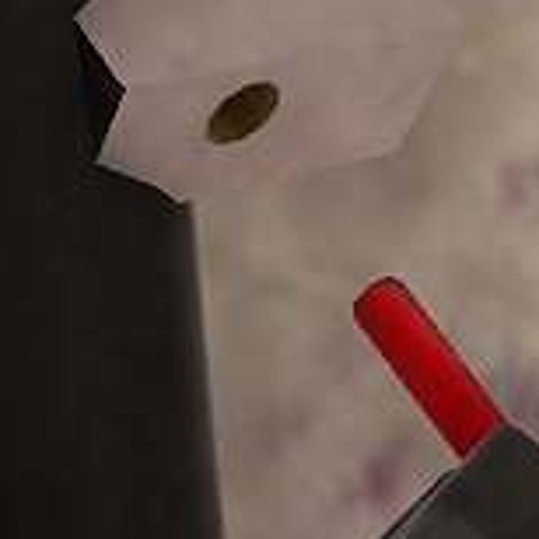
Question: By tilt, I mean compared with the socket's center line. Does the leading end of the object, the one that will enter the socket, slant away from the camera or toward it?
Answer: toward

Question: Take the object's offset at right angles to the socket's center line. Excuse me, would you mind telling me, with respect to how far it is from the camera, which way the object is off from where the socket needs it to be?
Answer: Too far from the camera
